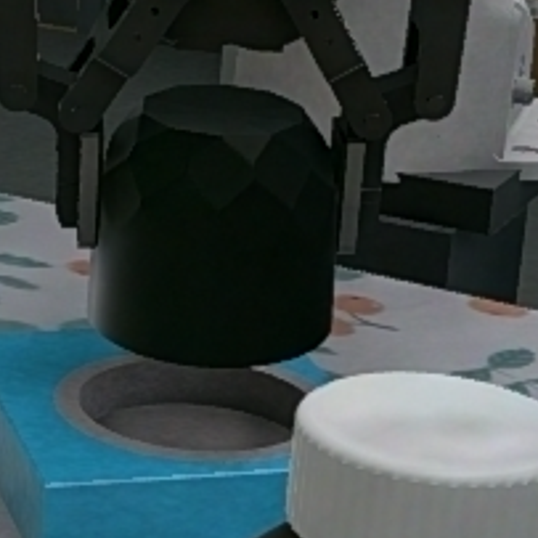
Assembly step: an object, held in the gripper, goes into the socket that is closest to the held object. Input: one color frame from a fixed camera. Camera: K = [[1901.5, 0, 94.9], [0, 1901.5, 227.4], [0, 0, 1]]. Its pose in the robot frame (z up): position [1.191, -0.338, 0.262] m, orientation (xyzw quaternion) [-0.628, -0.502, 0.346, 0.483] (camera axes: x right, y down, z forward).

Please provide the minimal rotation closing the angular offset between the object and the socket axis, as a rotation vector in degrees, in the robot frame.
[-2, -5, 0]
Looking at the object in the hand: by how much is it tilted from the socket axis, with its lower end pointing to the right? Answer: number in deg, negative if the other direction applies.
+0.4
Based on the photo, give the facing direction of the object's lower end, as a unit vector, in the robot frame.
[-0.08, 0.04, -1.00]
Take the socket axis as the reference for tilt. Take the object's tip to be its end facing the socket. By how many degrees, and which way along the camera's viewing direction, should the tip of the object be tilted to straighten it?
5.0° toward the camera
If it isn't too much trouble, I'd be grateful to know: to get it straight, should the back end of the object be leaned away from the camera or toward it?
Away
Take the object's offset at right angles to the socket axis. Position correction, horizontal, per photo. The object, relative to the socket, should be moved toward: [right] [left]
Left
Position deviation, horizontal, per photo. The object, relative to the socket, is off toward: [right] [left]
Right
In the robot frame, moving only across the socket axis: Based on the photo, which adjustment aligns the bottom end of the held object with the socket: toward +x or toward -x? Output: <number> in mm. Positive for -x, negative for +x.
+13.6
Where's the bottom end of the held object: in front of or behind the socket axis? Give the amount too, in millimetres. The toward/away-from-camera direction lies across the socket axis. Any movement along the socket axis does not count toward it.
Unclear from this view: probably between 20.0 mm in front and 10.0 mm in front. I'd look again from closer, or from another side.
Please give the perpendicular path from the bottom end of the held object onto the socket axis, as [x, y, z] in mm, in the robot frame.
[-13.6, 3.0, 0.0]
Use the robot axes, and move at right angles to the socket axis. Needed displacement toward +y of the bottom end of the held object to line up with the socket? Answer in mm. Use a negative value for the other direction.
+3.0
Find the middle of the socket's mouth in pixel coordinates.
[197, 402]
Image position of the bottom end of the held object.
[209, 314]
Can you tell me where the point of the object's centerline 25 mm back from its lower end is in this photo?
[213, 239]
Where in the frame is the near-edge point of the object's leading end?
[205, 367]
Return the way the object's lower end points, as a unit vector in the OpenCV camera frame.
[-0.04, 0.93, 0.37]
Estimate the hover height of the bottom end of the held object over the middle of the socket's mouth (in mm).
35.4 mm
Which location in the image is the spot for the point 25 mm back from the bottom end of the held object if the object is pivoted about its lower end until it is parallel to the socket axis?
[214, 237]
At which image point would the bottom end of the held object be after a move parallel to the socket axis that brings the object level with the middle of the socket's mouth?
[201, 419]
